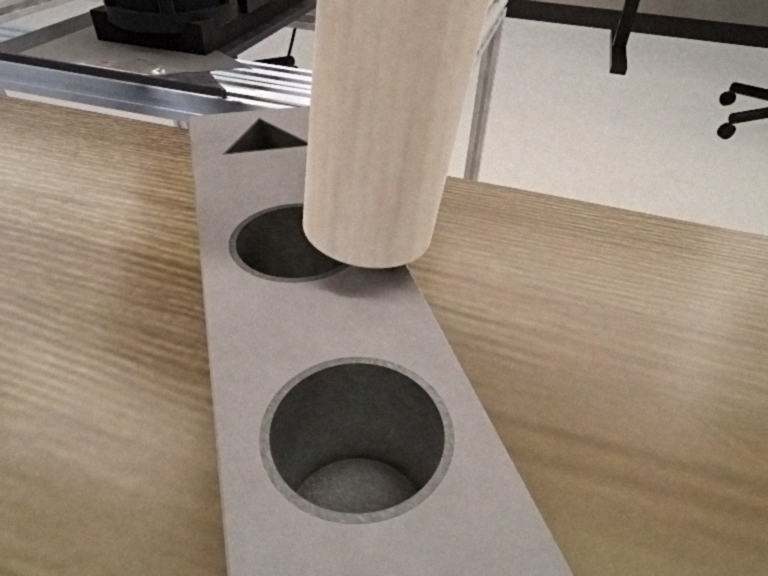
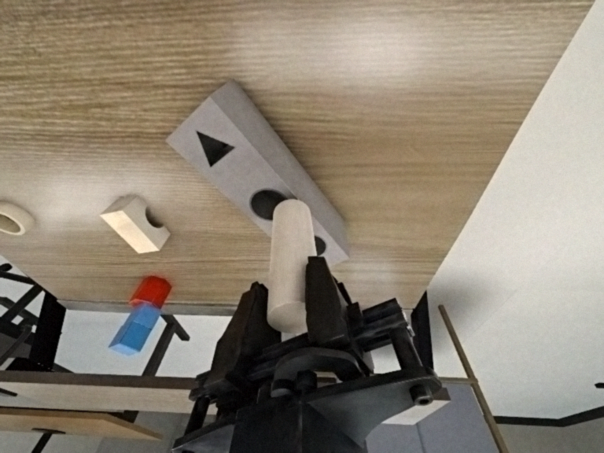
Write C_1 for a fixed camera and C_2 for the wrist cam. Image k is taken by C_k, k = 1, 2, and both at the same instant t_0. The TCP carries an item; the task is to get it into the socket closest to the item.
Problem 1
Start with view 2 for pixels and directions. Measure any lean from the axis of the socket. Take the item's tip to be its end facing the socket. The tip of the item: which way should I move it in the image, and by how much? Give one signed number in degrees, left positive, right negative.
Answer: -5°

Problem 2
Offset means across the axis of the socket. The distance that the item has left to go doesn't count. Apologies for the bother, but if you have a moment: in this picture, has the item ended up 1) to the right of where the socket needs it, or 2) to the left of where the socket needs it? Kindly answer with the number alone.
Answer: 1

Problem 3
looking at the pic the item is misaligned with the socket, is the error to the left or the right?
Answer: to the right

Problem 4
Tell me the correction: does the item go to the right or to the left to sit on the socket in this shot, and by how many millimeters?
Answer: To the left, 19 millimeters

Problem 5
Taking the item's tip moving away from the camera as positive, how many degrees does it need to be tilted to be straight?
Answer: -4°
